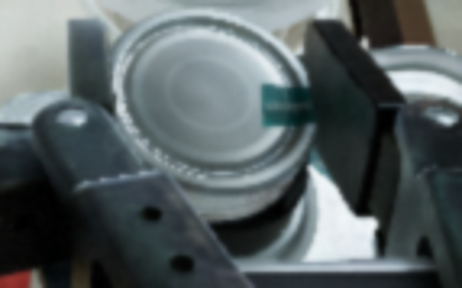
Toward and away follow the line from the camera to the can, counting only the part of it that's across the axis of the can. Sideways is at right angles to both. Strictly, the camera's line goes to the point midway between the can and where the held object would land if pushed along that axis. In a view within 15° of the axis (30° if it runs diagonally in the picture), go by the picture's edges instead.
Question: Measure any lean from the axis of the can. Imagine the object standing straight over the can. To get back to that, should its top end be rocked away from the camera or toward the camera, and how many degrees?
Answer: Away from the camera, 4 degrees.
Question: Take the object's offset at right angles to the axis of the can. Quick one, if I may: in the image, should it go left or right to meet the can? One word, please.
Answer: right
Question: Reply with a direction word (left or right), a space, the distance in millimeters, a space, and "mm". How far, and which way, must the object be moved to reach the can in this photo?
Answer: right 5.5 mm
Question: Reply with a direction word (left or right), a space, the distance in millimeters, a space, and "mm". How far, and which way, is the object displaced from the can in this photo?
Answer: left 5.5 mm
